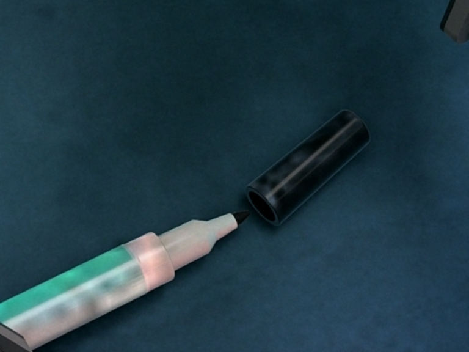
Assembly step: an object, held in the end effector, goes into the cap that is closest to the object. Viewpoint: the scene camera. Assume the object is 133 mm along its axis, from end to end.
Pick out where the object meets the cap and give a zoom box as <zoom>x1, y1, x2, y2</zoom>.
<zoom>140, 150, 300, 310</zoom>
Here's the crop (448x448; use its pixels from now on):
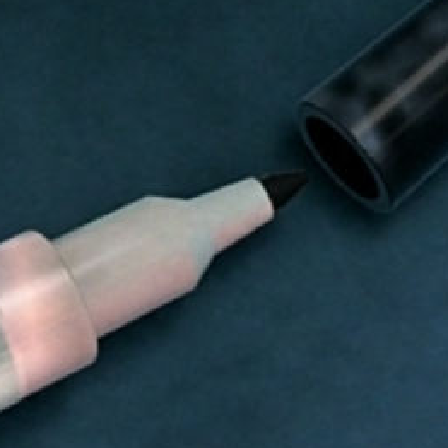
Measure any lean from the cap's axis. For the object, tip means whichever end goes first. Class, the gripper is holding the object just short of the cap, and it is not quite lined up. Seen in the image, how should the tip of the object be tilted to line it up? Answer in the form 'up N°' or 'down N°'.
up 14°
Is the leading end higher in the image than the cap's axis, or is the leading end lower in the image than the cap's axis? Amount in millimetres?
Higher, 1.1 mm
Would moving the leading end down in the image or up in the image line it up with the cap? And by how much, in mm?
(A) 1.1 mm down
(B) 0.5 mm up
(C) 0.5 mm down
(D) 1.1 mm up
A
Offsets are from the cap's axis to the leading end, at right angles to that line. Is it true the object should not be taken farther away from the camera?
No
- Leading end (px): (305, 176)
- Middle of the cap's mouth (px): (342, 158)
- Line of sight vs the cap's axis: 73°
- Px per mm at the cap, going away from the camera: 2.6
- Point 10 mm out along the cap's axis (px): (278, 212)
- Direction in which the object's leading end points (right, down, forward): [0.85, -0.41, 0.33]
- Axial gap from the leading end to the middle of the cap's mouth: 5.3 mm
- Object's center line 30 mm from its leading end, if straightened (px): (110, 343)
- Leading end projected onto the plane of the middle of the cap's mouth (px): (339, 147)
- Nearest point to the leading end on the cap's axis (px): (308, 187)
